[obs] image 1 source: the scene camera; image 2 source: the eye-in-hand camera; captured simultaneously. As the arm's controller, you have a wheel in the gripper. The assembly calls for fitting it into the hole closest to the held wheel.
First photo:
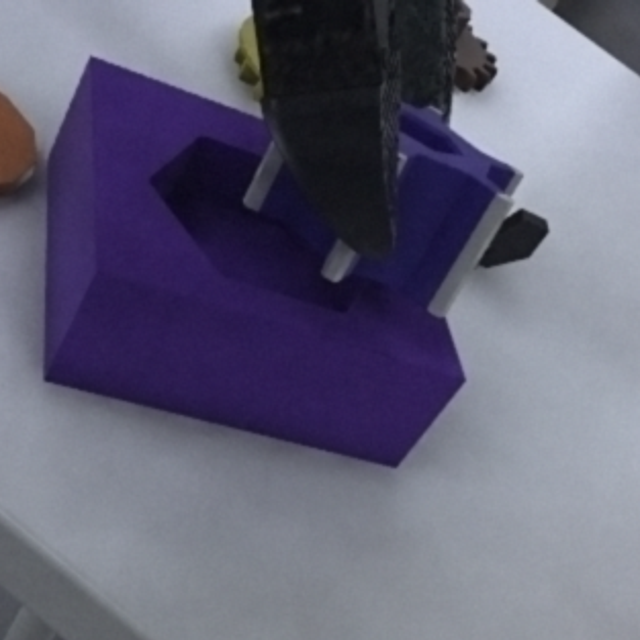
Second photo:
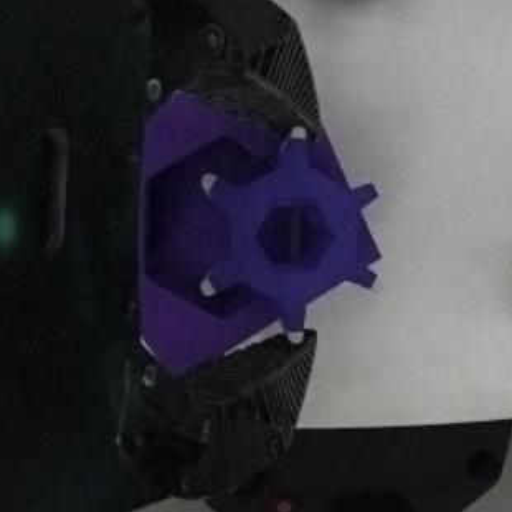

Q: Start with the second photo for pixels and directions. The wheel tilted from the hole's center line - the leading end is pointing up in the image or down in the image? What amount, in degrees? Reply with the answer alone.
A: 11° down

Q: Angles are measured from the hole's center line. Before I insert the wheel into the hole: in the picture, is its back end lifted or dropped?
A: Lifted

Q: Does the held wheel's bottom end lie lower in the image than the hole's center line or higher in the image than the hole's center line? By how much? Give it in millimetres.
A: 4 mm lower

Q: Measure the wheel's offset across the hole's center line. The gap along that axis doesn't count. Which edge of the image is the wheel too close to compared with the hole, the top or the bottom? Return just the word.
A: bottom

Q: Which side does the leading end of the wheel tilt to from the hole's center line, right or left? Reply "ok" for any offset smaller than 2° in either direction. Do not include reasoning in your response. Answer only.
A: right

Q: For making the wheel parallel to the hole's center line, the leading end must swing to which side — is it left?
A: yes
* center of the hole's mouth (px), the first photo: (270, 220)
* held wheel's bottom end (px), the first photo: (355, 243)
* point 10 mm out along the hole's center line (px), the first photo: (286, 194)
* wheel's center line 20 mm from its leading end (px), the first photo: (388, 182)
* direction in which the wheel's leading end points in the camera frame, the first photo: [-0.44, 0.78, 0.45]
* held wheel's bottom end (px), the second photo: (283, 235)
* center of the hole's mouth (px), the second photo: (222, 229)
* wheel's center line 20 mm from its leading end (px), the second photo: (288, 235)
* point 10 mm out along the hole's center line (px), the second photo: (224, 234)
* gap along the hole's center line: 9 mm
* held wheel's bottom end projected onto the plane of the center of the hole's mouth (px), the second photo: (279, 231)
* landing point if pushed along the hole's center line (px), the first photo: (339, 267)
